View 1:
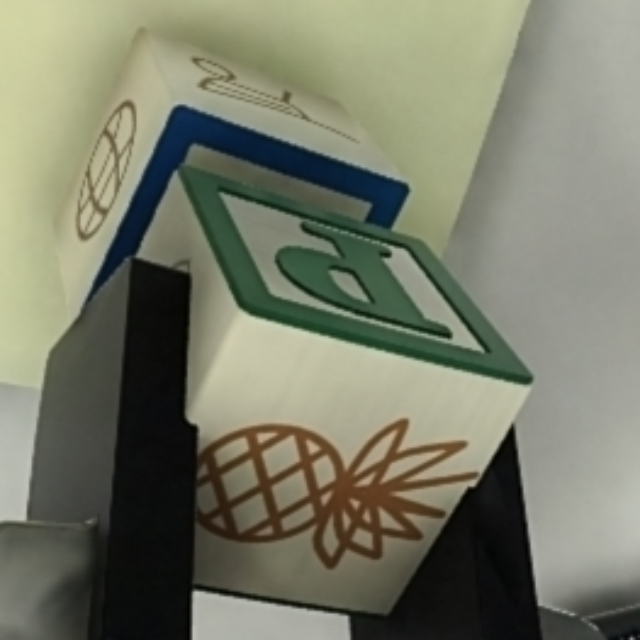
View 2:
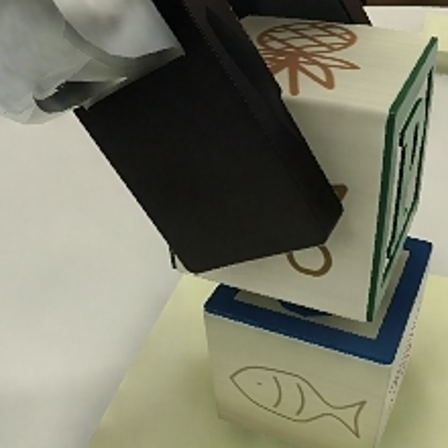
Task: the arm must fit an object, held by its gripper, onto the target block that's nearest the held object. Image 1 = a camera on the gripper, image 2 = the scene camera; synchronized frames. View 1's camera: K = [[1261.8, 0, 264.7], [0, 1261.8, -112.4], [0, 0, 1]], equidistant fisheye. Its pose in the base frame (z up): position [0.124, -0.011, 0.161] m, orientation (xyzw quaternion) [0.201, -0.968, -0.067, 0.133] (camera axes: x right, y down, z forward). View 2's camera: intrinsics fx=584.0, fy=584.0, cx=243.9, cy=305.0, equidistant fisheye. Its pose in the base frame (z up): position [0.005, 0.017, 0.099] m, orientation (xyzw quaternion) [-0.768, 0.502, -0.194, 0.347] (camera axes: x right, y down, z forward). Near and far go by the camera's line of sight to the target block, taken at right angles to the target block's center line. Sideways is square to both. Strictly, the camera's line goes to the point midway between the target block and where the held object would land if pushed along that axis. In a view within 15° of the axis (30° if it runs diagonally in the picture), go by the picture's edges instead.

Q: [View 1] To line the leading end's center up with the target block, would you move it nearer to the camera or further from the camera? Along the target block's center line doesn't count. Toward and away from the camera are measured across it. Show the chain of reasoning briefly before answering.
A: View 1: leading end at [248, 320], target block at [244, 262]
View 2: leading end at [304, 236], target block at [327, 272]
Let g be the gap along the axis, d the offset away from view 1's camera, and s the offset to the right in view 1
s ≈ -2.2 mm
In view 1 it looks 5.8 mm out along the axis: 0.5 g + 0.86 d + 0.01 s = 5.8
In view 2 it looks 5.3 mm out along the axis: 0.77 g - 0.31 d - 0.56 s = 5.3
Solving: g = 6.5 mm, d = 3.0 mm
=> Nearer

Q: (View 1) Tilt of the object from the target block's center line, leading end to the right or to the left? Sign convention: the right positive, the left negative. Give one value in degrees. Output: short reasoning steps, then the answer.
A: Leading end at [248, 320]
20 mm back along its center line: [297, 424]
If it were straight, that would be at [295, 423]
The difference has a component of 1.4 px to the right
At about 10.73 px/mm, that's 1.4 / 10.73 = 0.1 mm
Its tail end leans asin(0.1 / 20) = 0° that way
=> 0

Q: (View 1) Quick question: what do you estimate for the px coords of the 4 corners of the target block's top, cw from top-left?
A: [175, 102], [415, 184], [305, 400], [71, 336]

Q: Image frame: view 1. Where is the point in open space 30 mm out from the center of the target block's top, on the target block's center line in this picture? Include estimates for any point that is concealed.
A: [317, 410]

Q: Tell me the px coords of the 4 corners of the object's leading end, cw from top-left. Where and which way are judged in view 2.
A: [255, 172], [418, 206], [371, 326], [172, 272]

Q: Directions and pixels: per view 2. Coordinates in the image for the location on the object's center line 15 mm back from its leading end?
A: [304, 149]

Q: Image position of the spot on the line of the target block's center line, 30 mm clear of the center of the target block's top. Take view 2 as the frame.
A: [334, 94]

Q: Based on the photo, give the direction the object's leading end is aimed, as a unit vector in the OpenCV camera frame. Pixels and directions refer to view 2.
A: [0.06, 0.72, 0.69]

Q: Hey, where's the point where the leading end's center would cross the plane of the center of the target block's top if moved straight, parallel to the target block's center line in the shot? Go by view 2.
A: [303, 268]

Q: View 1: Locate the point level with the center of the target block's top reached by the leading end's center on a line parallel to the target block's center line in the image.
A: [235, 292]

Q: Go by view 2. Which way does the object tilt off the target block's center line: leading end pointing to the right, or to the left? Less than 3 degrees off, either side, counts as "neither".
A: neither
